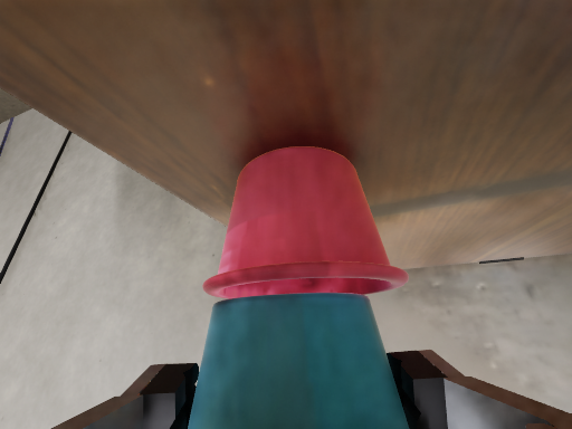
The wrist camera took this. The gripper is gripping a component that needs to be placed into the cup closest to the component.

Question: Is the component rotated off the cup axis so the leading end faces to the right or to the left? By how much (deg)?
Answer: 0°

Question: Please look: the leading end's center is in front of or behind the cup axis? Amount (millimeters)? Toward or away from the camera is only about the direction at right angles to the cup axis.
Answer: Can't tell exactly from this view: somewhere between 0.0 mm and 16.0 mm behind. I'd look again from closer, or from another side.
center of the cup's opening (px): (303, 292)
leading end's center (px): (290, 300)
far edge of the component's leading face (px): (292, 304)
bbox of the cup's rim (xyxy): [218, 278, 391, 299]
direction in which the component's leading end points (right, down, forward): [-0.04, -0.91, 0.41]
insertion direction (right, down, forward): [-0.04, -0.91, 0.42]
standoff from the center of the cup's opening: 2.4 mm
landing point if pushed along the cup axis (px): (290, 294)
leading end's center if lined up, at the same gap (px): (304, 299)
